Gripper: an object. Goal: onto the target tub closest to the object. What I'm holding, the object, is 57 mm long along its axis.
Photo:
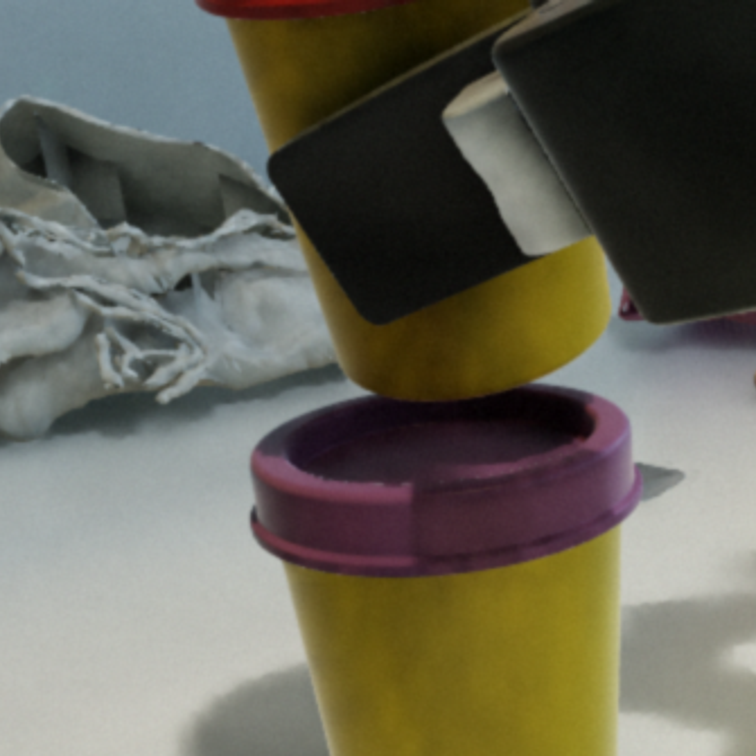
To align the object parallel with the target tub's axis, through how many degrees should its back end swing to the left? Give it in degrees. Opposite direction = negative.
-7

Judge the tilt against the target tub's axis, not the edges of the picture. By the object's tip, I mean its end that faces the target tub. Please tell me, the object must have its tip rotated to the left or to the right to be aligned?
To the left.

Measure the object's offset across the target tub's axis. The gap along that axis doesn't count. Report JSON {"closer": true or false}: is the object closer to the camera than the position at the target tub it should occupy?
{"closer": false}

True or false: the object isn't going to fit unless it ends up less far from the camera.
True

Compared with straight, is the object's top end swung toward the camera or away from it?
The top end is swung toward the camera.
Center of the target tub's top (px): (441, 430)
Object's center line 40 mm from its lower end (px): (404, 27)
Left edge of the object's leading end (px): (340, 364)
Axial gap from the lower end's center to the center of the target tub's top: 8 mm
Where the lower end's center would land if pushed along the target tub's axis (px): (482, 397)
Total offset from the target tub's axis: 14 mm
